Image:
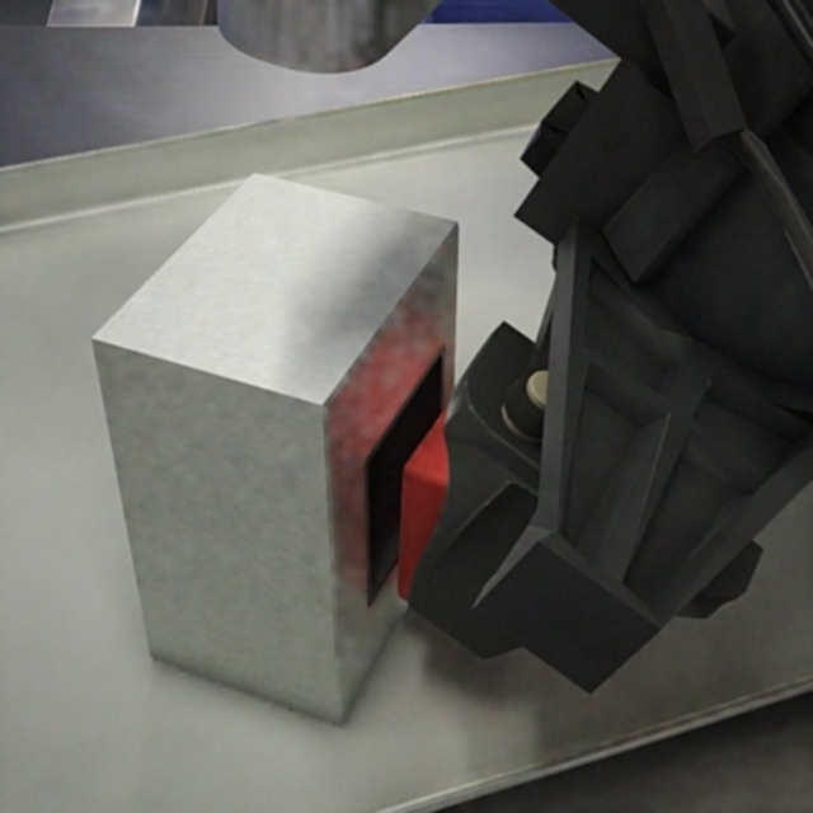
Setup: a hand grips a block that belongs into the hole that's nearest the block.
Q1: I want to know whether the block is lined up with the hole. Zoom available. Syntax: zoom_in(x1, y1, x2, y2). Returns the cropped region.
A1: zoom_in(150, 200, 650, 700)
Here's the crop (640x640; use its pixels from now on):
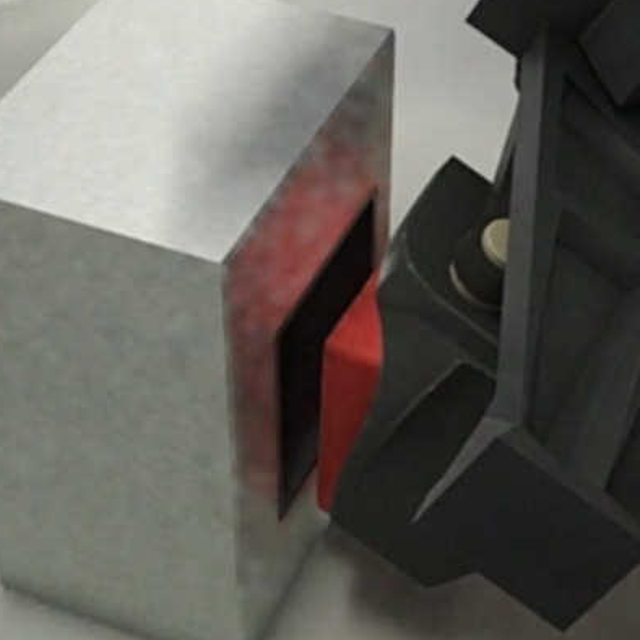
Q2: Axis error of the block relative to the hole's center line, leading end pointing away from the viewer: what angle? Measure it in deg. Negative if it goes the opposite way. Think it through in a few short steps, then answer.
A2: Leading end at (361, 362)
10 mm back along its center line: (417, 381)
If it were straight, that would be at (417, 379)
The difference has a component of 0.0 px away from the viewer
At about 1.45 px/mm, that's 0.0 / 1.45 = 0.0 mm
Its back end leans asin(0.0 / 10) = 0° that way
Final answer: 0
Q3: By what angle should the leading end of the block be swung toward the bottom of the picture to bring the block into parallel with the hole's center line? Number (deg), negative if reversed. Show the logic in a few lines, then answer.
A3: Leading end at (361, 362)
10 mm back along its center line: (417, 381)
If it were straight, that would be at (417, 379)
The difference has a component of 1.9 px toward the bottom of the picture
At about 6.08 px/mm, that's 1.9 / 6.08 = 0.3 mm
Its back end leans asin(0.3 / 10) = 2° that way, so its leading end points toward the top of the picture
Final answer: 2
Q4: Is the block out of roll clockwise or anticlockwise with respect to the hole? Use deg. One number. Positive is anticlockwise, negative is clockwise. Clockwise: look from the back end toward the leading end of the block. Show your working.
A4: Across its leading end, its midline runs from (356, 443) to (367, 275)
Matched to the hole, that would run from (358, 440) to (365, 278)
So it's rolled about 2° clockwise
Final answer: -2
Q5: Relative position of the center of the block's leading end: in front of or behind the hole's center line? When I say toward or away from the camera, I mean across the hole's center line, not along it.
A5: behind
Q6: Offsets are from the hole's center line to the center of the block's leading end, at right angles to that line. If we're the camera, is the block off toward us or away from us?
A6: away from us
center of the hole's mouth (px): (328, 353)
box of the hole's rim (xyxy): [278, 194, 373, 512]
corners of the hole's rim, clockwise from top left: (373, 194), (369, 366), (282, 512), (278, 337)
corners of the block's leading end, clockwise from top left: (410, 214), (396, 380), (312, 511), (320, 342)
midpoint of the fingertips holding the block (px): (455, 418)
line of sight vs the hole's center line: 73°
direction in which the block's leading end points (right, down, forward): [-0.91, -0.29, 0.30]
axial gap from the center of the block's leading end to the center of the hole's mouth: 2.8 mm
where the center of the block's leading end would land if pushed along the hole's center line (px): (346, 358)
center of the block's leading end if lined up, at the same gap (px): (344, 358)
